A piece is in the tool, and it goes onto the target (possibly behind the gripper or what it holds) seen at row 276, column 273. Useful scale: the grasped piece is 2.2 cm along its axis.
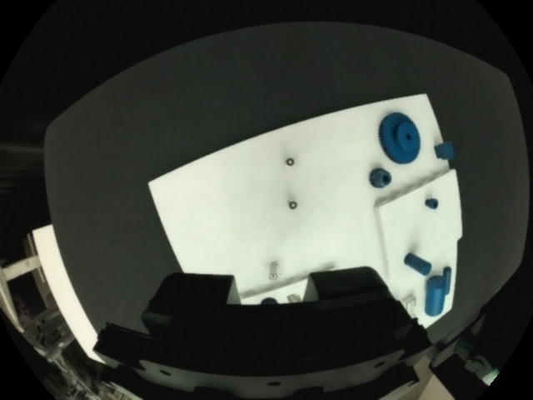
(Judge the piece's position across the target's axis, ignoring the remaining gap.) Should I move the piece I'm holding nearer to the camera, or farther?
I should move it nearer.

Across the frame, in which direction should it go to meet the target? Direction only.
right

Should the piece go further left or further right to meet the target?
right
